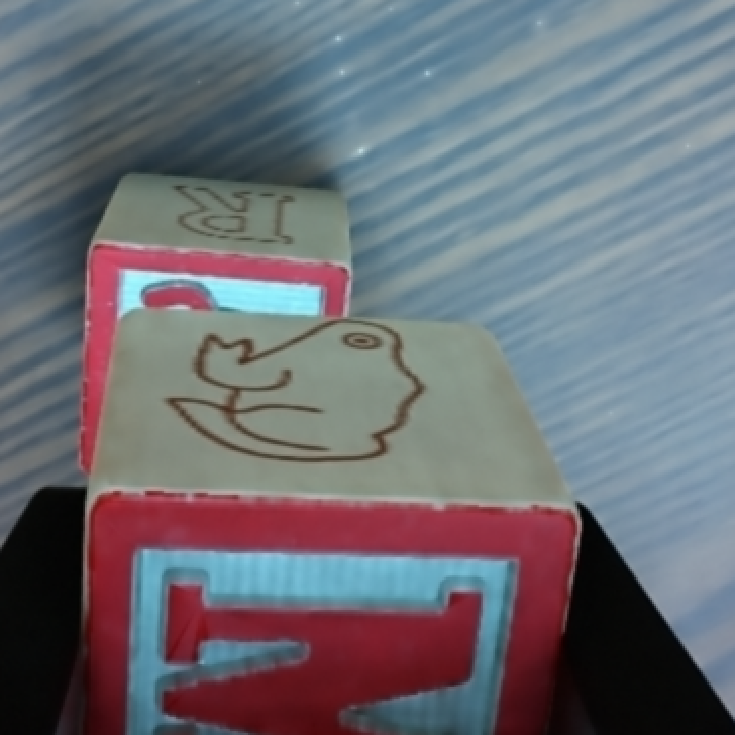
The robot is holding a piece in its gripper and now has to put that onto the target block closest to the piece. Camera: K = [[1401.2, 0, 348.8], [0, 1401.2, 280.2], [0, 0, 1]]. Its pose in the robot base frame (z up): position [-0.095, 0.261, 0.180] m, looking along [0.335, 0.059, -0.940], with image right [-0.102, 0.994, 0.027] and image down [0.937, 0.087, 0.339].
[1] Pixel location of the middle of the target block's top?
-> (212, 374)
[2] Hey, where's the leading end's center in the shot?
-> (294, 481)
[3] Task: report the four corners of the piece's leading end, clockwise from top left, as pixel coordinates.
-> (117, 302), (494, 322), (451, 640), (105, 632)
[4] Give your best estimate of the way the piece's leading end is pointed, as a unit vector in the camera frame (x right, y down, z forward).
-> [-0.09, -0.34, 0.93]
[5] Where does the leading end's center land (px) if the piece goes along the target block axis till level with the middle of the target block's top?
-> (298, 288)
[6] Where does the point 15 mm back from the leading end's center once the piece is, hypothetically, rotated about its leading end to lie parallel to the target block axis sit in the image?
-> (292, 579)
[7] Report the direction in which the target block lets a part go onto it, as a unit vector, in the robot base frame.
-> [0.00, 0.00, -1.00]
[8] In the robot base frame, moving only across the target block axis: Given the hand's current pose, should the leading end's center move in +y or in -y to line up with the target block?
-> -y
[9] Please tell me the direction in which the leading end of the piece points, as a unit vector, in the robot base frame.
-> [0.00, -0.07, -1.00]
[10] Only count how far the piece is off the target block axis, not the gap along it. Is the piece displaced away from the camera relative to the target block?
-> No
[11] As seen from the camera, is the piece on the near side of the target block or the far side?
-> near
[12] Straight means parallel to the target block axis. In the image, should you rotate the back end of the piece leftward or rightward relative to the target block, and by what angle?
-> Leftward, 3.7°
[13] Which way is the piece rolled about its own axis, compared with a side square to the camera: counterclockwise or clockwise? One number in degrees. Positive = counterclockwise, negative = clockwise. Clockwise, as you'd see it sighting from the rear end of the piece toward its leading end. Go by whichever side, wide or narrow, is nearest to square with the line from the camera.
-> -10.2
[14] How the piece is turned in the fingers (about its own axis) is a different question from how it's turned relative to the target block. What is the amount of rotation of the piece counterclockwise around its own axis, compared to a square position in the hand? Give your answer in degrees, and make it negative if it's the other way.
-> -0.9
